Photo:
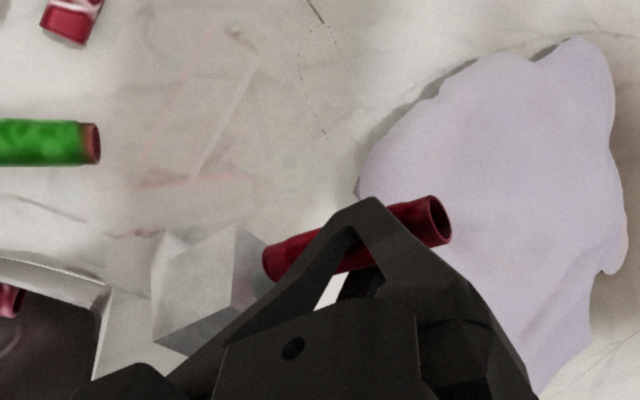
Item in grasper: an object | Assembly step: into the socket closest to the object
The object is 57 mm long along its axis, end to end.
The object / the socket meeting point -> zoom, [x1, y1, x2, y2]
[180, 90, 480, 390]
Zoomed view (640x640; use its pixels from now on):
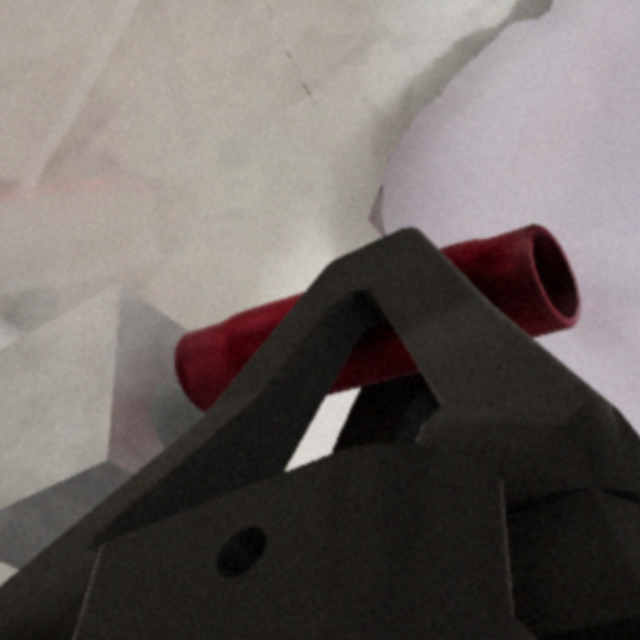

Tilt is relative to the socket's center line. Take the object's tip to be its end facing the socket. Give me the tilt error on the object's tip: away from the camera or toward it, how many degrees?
Away from the camera, 6.1°

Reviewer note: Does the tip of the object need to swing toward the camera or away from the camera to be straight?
The tip needs to swing 6.1° toward the camera.

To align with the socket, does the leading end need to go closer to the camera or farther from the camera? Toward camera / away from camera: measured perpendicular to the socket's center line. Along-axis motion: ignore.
Closer

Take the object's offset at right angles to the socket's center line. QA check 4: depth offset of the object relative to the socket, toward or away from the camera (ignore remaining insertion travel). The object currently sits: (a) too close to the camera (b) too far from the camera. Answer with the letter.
b

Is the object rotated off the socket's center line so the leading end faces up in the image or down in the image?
Up

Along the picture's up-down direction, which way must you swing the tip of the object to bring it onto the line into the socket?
Downward

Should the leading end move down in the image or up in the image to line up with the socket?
Down

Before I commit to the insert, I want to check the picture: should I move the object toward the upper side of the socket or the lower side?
Move it toward the lower side in the picture.
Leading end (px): (206, 374)
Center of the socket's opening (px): (189, 429)
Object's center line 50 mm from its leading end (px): (503, 290)
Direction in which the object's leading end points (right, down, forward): [-0.80, 0.28, 0.53]
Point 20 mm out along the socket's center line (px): (295, 380)
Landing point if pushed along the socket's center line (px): (179, 387)
